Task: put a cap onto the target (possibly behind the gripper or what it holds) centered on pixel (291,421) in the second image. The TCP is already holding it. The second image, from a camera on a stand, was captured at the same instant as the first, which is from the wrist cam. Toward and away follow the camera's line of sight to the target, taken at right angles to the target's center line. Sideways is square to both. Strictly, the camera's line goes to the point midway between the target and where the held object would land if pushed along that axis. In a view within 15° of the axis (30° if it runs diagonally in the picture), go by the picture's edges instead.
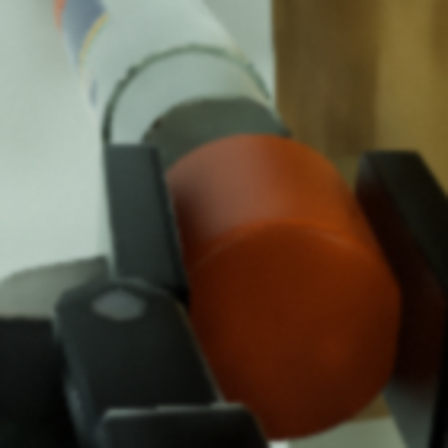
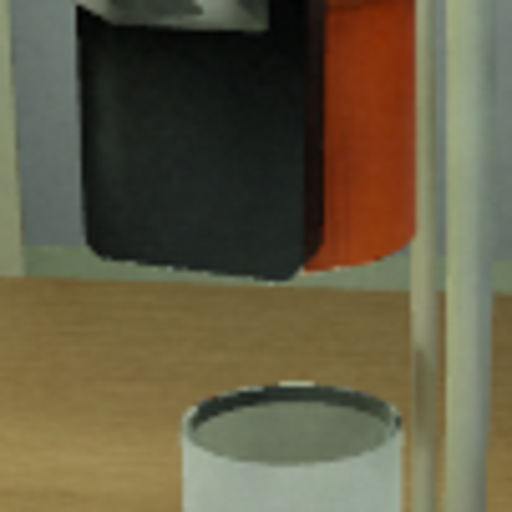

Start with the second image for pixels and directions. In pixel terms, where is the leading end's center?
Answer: (284, 229)

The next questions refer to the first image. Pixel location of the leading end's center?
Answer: (249, 236)

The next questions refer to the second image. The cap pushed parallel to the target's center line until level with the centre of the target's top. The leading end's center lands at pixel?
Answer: (288, 422)

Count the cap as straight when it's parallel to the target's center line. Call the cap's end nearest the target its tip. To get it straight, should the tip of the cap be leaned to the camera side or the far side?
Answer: Lean it 5° to the camera side.

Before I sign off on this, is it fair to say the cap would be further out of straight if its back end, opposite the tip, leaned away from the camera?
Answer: No

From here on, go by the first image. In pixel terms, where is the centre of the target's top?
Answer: (215, 174)

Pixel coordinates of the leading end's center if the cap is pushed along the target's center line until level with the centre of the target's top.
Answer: (213, 173)

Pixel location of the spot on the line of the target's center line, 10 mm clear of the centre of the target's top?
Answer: (230, 202)

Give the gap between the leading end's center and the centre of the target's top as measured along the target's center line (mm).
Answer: 22 mm

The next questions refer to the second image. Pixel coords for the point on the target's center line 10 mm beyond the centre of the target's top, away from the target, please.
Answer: (290, 334)

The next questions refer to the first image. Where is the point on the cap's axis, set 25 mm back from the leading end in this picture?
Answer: (281, 336)

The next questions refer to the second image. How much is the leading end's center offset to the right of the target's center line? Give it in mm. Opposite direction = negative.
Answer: 0

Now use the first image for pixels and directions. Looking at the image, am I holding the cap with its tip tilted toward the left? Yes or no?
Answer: No

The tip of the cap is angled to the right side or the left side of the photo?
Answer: It is angled to the right side.
